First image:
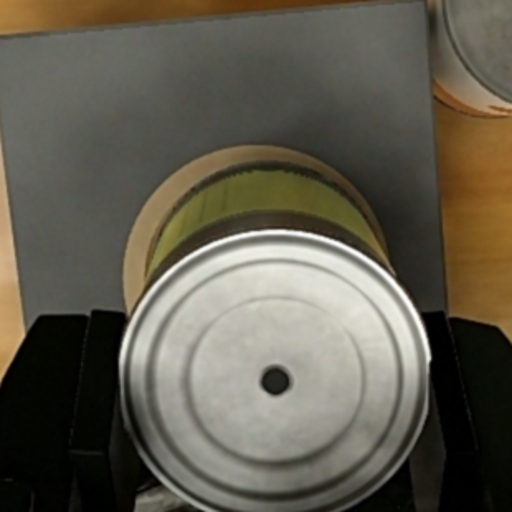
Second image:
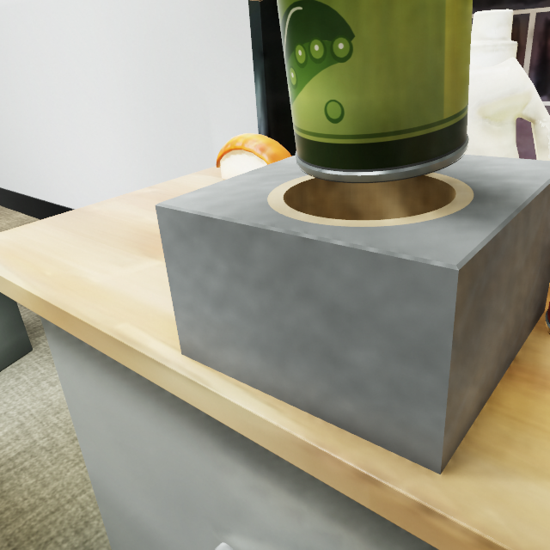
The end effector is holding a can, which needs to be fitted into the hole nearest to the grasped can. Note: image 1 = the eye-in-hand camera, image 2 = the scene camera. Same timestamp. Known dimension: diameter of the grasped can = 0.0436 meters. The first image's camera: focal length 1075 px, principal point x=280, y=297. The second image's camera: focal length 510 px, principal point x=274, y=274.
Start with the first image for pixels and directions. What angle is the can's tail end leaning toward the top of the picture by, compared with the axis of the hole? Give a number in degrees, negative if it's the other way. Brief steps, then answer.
Leading end at x=266, y=273
50 mm back along its center line: x=273, y=358
If it were straight, that would be at x=268, y=315
The difference has a component of 43.2 px toward the bottom of the picture
At about 6.77 px/mm, that's 43.2 / 6.77 = 6.4 mm
Its tail end leans asin(6.4 / 50) = 7° that way, so its leading end points toward the top of the picture
Answer: -7
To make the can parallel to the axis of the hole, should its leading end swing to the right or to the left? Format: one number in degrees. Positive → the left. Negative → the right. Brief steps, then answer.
Leading end at x=266, y=273
50 mm back along its center line: x=273, y=358
If it were straight, that would be at x=268, y=315
The difference has a component of 4.7 px to the right
At about 6.88 px/mm, that's 4.7 / 6.88 = 0.7 mm
Its tail end leans asin(0.7 / 50) = 1° that way, so its leading end points to the left
Answer: -1
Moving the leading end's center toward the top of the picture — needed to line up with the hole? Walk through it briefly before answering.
Leading end at x=266, y=273, hole at x=257, y=280
Gap along the axis ≈ 10.6 mm
Pushed straight in, it lands at x=266, y=266
Its miss has a component of 13.1 px toward the top of the picture
Scale that way ≈ 4.95 px/mm
Offset = 13.1 / 4.95 = 2.6 mm
Answer: No
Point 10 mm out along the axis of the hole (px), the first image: x=256, y=286
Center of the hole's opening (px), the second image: x=367, y=192
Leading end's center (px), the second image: x=379, y=151
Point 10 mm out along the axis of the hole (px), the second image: x=367, y=154
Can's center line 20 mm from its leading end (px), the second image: x=375, y=70
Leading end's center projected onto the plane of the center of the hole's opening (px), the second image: x=378, y=190
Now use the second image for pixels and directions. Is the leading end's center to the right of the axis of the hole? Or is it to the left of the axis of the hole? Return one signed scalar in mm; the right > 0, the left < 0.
3.1
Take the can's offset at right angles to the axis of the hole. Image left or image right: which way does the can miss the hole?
Image right
